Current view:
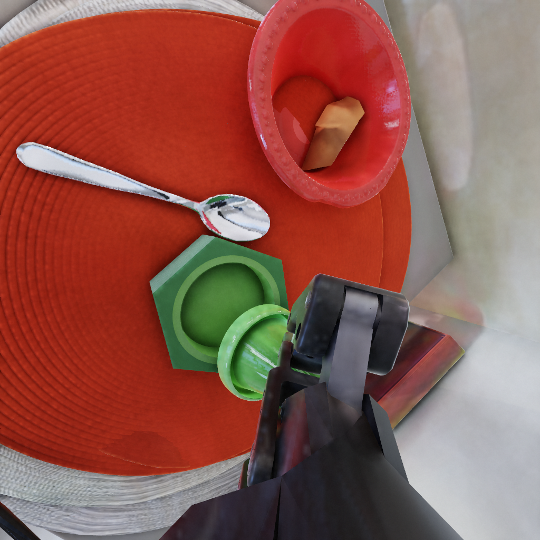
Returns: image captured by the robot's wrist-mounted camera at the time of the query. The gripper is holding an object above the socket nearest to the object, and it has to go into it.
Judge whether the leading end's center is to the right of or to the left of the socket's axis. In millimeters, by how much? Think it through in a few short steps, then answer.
Leading end at (260, 349), socket at (231, 311)
Gap along the axis ≈ 10.6 mm
Pushed straight in, it lands at (254, 343)
Its miss has a component of 23.2 px to the right
Scale that way ≈ 1.27 px/mm
Offset = 23.2 / 1.27 = 18.3 mm
Answer: 18.3 mm right
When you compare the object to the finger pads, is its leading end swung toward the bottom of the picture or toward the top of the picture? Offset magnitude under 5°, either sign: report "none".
none
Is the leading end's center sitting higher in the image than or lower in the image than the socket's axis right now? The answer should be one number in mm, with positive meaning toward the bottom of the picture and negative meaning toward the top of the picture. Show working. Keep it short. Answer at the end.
Leading end at (260, 349), socket at (231, 311)
Gap along the axis ≈ 10.6 mm
Pushed straight in, it lands at (254, 343)
Its miss has a component of 36.6 px toward the bottom of the picture
Scale that way ≈ 1.26 px/mm
Offset = 36.6 / 1.26 = 29.0 mm
Answer: 29.0
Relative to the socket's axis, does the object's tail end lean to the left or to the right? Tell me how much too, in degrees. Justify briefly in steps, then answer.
Leading end at (260, 349)
20 mm back along its center line: (275, 361)
If it were straight, that would be at (272, 361)
The difference has a component of 4.0 px to the right
At about 1.35 px/mm, that's 4.0 / 1.35 = 3.0 mm
Its tail end leans asin(3.0 / 20) = 9° that way, so its leading end points to the left
Answer: 9° right
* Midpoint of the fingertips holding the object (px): (288, 369)
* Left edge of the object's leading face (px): (216, 363)
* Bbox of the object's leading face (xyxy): [216, 303, 295, 393]
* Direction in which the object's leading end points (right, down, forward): [-0.57, -0.18, 0.80]
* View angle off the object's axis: 43°
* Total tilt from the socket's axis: 9°
